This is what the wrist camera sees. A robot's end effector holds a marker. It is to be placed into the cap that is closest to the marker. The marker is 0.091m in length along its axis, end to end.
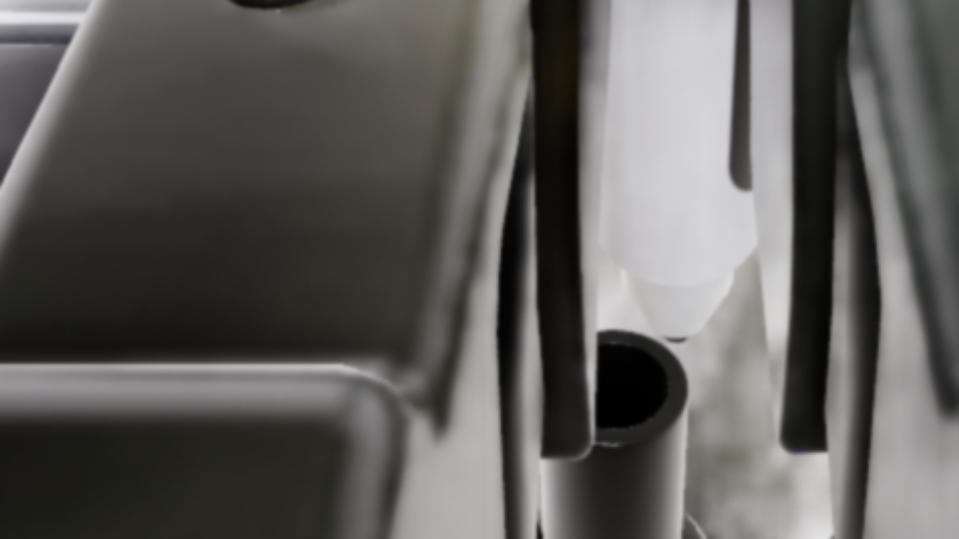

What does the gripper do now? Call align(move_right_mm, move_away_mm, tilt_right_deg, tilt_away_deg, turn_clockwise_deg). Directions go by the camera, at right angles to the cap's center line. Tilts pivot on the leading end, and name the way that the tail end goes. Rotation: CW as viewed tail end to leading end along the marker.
align(-4.0, 3.0, 1, 12, 0)

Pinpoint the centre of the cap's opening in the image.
(613, 385)

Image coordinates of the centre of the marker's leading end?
(676, 340)

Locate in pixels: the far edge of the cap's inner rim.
(614, 342)

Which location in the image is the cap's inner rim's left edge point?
(557, 383)

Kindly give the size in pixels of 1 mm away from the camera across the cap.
11.6

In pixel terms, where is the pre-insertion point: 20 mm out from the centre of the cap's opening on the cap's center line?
(615, 177)

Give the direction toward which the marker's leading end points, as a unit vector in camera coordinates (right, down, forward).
[0.03, 0.44, 0.90]

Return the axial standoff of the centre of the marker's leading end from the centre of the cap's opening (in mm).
8.4 mm

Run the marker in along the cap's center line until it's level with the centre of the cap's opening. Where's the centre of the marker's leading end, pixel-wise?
(672, 421)
